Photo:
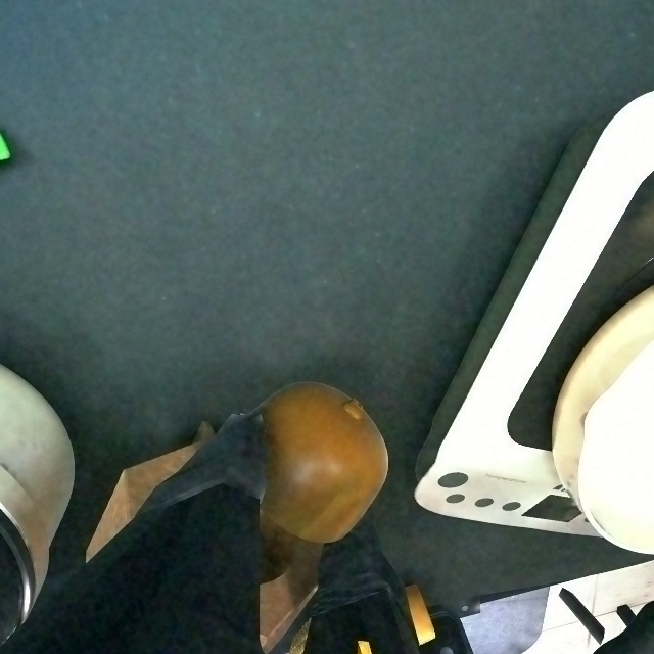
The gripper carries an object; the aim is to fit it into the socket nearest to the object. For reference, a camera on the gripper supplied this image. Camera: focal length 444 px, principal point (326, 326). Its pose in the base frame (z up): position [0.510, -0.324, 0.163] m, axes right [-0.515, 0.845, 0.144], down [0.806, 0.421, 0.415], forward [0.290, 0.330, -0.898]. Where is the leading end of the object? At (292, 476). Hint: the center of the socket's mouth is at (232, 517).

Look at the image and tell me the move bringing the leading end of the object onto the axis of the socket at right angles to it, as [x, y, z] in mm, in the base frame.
[0.2, -5.1, -11.9]

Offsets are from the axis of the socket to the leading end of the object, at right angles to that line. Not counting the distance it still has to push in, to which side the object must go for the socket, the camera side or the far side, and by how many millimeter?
To the far side, 9 mm.

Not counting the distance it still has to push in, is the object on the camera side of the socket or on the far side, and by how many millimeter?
On the camera side, 9 mm.

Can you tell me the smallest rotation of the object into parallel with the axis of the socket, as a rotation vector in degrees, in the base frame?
[0, -2, 11]

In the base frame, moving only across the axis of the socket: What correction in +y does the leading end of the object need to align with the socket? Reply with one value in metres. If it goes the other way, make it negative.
-0.005
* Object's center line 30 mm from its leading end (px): (357, 410)
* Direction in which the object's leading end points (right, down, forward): [-0.64, 0.72, 0.27]
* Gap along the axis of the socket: 0.034 m
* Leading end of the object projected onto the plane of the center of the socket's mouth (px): (245, 550)
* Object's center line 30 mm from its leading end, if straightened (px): (340, 399)
